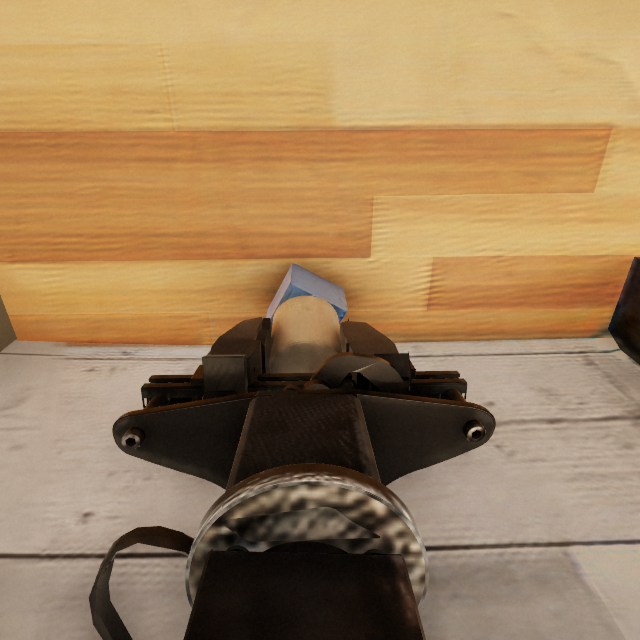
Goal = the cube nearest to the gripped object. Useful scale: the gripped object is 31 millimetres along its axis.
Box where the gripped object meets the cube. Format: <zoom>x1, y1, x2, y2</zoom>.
<zoom>240, 240, 400, 400</zoom>
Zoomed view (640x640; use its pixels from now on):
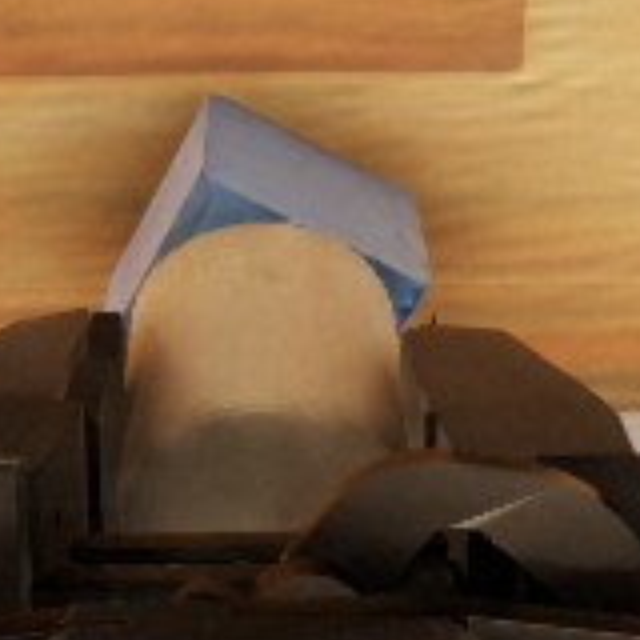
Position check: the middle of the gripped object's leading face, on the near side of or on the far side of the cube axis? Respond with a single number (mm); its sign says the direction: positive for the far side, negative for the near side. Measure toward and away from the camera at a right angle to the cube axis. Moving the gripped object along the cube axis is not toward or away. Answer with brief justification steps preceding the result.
Leading end at [263, 324], cube at [261, 333]
Gap along the axis ≈ 7.1 mm
Pushed straight on, it lands at [263, 296]
Its miss has a component of 37.3 px to the near side
Scale that way ≈ 7.74 px/mm
Offset = 37.3 / 7.74 = 4.8 mm
So: -4.8
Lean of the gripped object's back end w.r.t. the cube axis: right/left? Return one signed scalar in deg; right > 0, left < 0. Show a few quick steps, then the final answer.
Leading end at [263, 324]
30 mm back along its center line: [265, 516]
If it were straight, that would be at [262, 469]
The difference has a component of 3.8 px right
At about 10.46 px/mm, that's 3.8 / 10.46 = 0.4 mm
Its back end leans asin(0.4 / 30) = 1° that way, so its leading end points left
So: 1
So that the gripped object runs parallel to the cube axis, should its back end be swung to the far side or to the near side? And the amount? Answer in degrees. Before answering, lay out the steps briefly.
If it were straight, the gripped object would be seen about 27° from end-on
It's seen about 38° from end-on
Its back end leans 38 - 27 = 11° to the far side, so its leading end points to the near side
So: Near side, 11 deg
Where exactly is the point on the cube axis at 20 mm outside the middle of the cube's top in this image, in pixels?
[260, 421]
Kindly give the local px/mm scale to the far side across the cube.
7.7
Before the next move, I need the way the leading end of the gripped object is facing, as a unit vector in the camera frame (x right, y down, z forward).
[-0.03, -0.61, 0.79]
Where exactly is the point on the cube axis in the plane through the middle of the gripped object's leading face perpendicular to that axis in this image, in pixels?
[261, 362]
